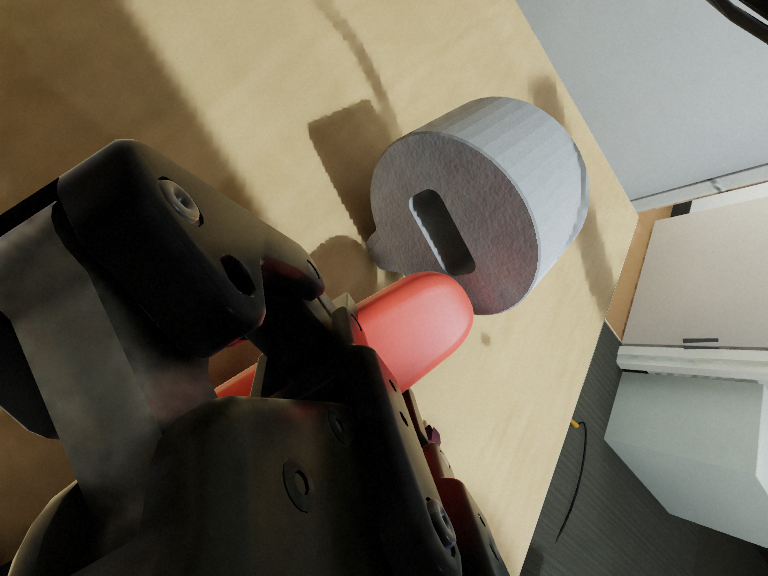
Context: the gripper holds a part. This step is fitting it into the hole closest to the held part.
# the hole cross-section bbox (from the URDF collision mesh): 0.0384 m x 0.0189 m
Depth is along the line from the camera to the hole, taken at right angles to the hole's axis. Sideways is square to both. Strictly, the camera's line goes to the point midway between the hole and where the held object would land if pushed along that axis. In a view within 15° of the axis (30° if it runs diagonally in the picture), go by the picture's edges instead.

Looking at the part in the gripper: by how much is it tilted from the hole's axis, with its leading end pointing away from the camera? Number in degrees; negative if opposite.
-23
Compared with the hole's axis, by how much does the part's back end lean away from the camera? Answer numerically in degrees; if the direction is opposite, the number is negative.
+23
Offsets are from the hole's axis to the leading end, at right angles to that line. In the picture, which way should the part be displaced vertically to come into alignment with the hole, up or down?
Up
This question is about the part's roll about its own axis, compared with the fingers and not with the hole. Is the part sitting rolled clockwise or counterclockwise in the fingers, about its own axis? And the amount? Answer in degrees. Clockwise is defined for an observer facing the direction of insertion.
0°
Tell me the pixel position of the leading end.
(460, 292)
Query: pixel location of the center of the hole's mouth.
(441, 235)
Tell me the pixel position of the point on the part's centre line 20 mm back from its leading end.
(420, 320)
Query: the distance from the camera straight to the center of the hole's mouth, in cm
15.0 cm
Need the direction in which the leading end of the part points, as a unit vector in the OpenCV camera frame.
[0.83, -0.55, 0.11]
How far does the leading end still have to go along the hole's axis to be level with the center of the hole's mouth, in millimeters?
8 mm
